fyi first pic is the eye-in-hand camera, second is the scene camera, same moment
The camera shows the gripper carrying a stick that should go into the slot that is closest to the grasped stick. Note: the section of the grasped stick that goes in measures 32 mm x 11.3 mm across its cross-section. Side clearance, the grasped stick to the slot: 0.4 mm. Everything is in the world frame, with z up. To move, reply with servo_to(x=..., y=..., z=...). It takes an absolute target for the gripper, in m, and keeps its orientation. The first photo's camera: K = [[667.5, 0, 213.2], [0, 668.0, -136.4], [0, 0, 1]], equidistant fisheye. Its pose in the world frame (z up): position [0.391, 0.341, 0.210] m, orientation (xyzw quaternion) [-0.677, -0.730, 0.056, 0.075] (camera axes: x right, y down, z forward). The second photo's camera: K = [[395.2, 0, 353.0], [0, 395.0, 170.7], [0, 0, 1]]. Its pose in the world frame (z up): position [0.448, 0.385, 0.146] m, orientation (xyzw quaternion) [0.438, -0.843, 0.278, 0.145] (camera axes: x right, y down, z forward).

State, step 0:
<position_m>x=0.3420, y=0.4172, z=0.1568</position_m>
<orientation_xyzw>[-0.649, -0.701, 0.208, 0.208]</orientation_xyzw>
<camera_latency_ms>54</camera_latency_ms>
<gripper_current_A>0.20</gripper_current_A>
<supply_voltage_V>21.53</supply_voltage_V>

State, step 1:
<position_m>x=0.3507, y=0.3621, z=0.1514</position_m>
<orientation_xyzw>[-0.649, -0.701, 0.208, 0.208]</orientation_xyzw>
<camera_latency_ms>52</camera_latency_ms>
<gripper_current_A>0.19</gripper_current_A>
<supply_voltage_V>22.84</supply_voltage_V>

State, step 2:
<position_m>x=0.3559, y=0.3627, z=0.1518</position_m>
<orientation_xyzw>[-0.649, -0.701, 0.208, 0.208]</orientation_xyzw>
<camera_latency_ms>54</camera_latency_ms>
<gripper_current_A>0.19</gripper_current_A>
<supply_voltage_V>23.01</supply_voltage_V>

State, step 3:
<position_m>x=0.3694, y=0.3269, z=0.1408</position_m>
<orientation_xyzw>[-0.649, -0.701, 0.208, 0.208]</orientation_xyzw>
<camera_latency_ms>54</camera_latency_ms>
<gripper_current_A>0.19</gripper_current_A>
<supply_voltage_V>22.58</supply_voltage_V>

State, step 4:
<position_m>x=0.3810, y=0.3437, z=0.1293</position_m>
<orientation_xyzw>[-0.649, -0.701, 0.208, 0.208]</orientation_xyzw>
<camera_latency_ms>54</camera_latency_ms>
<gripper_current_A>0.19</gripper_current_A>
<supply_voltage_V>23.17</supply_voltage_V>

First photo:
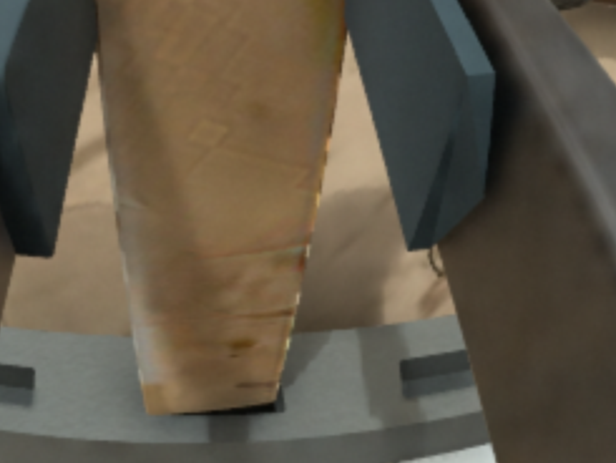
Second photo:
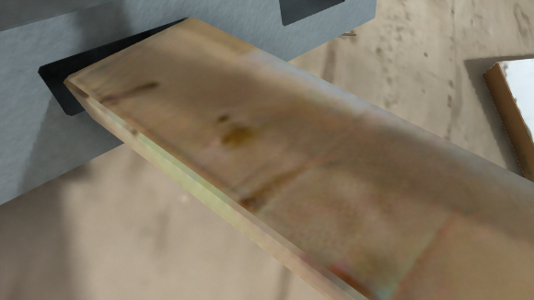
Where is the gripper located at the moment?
x=0.3810, y=0.3437, z=0.1293
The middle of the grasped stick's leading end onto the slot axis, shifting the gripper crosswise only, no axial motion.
servo_to(x=0.3811, y=0.3462, z=0.1297)
